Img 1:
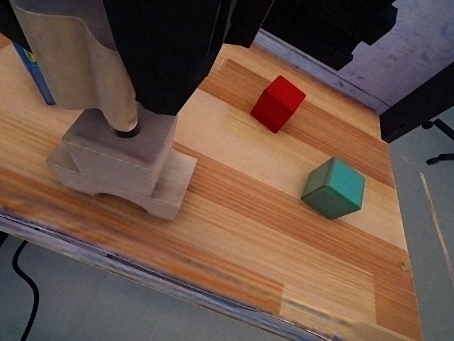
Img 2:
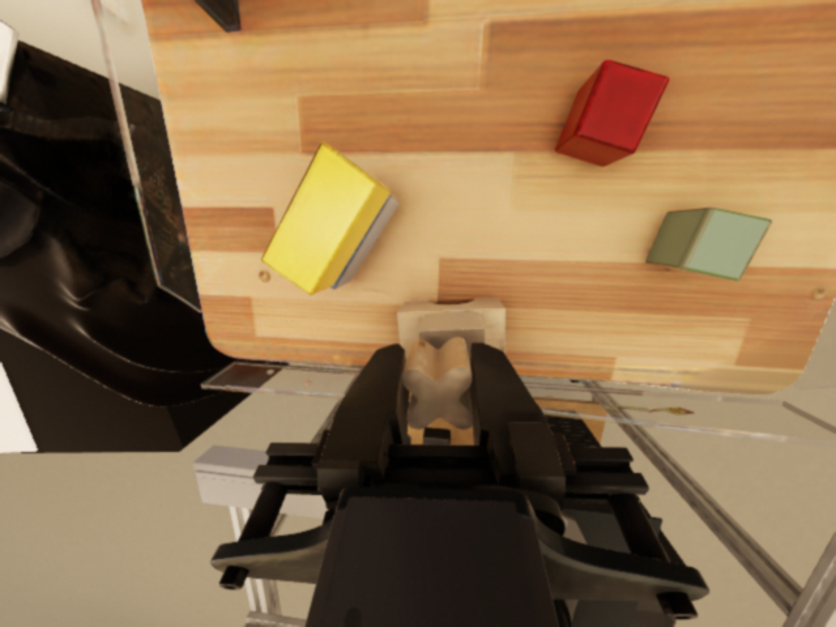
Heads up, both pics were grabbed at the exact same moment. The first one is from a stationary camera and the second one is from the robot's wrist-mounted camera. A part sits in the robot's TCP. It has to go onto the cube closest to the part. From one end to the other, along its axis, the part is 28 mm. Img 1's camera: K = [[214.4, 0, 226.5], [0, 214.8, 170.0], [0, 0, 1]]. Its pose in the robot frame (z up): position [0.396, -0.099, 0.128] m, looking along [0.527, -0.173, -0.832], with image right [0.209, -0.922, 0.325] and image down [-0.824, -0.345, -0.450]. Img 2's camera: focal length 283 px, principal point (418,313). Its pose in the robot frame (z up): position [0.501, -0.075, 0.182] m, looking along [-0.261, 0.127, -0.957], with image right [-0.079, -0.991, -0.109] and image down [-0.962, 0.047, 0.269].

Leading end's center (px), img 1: (110,94)
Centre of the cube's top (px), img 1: (126,124)
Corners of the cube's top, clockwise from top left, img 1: (104,82), (179,113), (151,171), (58,138)
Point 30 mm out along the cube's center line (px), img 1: (119,49)
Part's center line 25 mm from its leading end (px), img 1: (99,16)
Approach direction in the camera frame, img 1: [-0.32, 0.45, 0.83]
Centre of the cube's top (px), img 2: (452,358)
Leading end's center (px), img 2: (439,364)
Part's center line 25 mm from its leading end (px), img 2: (438,395)
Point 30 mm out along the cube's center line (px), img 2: (453,393)
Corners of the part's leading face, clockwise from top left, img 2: (409,339), (465,336), (468,388), (414,389)
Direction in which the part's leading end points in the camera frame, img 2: [0.09, -0.27, 0.96]
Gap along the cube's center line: 10 mm
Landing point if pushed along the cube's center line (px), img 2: (440,355)
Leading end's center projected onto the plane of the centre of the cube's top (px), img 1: (113,114)
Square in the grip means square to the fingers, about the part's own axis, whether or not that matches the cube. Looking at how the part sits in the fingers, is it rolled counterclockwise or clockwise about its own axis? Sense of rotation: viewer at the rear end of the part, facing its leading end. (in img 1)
Counterclockwise
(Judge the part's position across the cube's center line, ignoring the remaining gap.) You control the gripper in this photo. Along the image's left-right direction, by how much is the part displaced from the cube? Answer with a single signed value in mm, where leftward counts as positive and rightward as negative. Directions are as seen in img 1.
+4 mm
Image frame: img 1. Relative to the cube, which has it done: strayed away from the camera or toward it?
away
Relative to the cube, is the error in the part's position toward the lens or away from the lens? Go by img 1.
Away from the lens
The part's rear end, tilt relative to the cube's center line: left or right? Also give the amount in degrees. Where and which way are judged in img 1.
Right, 1 degree
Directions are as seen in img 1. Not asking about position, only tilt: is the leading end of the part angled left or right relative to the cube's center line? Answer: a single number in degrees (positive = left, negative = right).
1
